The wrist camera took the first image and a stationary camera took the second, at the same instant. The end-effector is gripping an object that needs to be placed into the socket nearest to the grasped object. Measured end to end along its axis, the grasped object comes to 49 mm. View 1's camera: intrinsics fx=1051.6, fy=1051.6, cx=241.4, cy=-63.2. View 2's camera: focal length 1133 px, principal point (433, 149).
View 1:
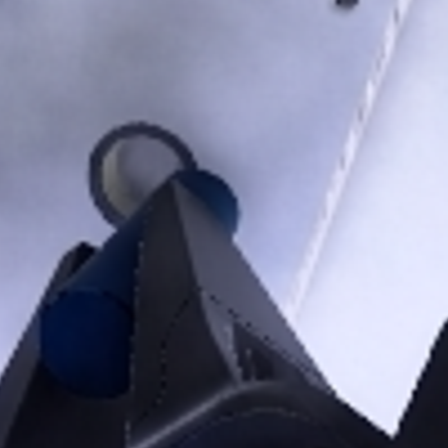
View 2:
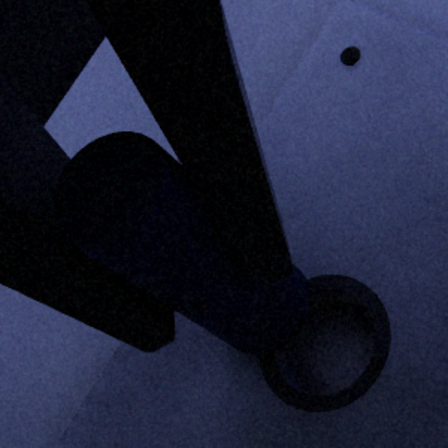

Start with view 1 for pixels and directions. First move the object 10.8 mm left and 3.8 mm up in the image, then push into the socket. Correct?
Yes. It's already straight, so go ahead.
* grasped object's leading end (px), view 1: (197, 210)
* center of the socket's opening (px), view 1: (143, 181)
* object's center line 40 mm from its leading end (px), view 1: (115, 313)
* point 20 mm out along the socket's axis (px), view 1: (102, 220)
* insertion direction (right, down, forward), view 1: [0.25, -0.10, 0.96]
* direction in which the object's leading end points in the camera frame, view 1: [0.25, -0.12, 0.96]
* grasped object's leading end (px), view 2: (265, 306)
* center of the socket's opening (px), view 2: (323, 341)
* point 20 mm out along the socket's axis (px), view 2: (274, 306)
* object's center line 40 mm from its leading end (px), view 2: (144, 215)
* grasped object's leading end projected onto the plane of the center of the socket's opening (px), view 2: (269, 309)
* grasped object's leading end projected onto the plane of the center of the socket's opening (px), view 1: (199, 207)
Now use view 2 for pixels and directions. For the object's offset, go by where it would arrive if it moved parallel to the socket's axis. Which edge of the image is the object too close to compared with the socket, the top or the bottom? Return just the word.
top
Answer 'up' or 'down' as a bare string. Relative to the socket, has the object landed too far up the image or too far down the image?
up
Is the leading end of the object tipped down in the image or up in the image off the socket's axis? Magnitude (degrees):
down, 1 deg
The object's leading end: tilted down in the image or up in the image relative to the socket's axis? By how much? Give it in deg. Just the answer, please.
down, 1 deg
